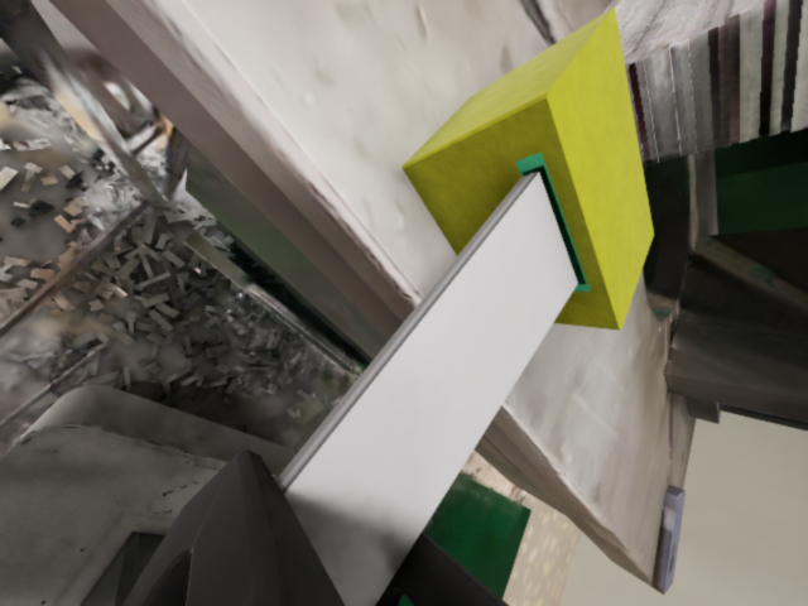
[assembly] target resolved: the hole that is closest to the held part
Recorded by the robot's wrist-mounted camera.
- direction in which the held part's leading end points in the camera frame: [0.62, -0.74, 0.27]
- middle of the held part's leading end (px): [553, 234]
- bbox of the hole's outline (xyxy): [521, 165, 586, 284]
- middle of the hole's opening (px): [557, 233]
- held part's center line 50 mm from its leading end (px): [440, 394]
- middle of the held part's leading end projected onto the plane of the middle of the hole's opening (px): [554, 233]
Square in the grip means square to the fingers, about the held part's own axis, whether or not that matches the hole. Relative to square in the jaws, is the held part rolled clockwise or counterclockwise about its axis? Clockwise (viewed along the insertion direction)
clockwise
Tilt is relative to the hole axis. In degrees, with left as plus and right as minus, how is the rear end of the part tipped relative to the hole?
+5.1°
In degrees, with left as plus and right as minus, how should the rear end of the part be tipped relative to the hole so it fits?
-5.1°
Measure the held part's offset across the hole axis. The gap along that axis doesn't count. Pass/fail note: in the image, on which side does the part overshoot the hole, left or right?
Left
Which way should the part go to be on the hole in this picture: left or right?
right
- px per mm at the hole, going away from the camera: 3.1
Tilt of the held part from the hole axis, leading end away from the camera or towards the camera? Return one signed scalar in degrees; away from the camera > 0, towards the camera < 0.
-5.4
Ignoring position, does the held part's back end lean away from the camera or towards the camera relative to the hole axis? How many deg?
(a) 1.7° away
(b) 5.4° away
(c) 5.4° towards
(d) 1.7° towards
b
